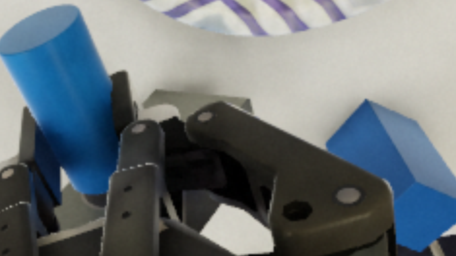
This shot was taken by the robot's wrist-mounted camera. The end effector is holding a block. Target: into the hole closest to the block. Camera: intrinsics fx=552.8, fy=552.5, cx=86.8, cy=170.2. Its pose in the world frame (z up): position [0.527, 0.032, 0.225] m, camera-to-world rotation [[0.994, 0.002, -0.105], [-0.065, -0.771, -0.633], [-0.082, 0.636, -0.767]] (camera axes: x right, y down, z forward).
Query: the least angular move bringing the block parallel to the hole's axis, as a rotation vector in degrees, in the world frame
[0, 0, -1]
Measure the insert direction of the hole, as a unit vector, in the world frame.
[0.32, -0.95, 0.00]
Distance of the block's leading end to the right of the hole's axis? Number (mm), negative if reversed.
-2.1
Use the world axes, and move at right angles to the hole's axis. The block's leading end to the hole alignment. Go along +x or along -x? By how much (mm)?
0.5 mm +x
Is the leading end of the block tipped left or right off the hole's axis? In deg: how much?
0.6° right
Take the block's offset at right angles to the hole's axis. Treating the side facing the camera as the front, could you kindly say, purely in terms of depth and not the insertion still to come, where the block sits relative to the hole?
In front of it
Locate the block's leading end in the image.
[106, 167]
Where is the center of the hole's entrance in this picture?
[118, 179]
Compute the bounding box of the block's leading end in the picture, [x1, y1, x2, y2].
[71, 142, 143, 195]
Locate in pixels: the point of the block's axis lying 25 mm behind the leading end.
[80, 115]
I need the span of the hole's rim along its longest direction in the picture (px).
76
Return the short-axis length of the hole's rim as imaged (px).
46
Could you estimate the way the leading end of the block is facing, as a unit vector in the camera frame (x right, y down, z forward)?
[0.39, 0.73, 0.57]
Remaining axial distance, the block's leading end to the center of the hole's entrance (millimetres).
11.0 mm
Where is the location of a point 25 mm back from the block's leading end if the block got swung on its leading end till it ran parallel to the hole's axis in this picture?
[81, 115]
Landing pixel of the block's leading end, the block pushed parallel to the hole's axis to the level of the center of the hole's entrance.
[117, 188]
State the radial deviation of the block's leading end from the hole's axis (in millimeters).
5.0
